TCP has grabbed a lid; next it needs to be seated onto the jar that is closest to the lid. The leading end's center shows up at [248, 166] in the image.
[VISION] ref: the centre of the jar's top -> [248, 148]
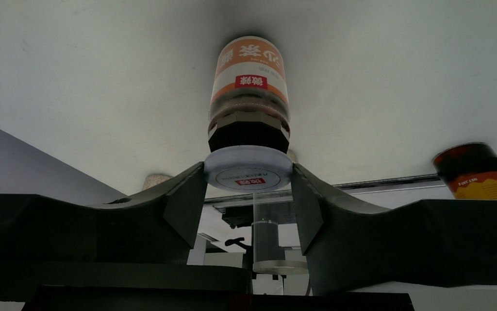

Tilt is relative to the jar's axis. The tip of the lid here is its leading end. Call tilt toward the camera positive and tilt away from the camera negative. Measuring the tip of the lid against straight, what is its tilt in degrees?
+8°

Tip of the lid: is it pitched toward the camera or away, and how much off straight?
Toward, 8°

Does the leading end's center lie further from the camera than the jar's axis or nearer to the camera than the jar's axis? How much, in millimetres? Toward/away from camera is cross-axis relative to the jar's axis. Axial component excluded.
11.6 mm further

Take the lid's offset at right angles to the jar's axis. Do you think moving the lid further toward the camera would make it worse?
No

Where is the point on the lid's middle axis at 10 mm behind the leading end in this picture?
[248, 179]

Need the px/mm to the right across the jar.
1.4

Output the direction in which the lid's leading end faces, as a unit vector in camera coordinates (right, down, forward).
[0.01, -0.90, 0.44]

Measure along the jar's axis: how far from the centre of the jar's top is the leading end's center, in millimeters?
6.9 mm

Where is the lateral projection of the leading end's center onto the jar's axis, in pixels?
[248, 157]

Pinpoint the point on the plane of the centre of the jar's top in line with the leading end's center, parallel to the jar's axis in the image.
[248, 158]

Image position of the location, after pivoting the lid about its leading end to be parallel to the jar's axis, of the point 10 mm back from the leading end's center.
[248, 178]

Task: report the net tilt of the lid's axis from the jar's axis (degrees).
8
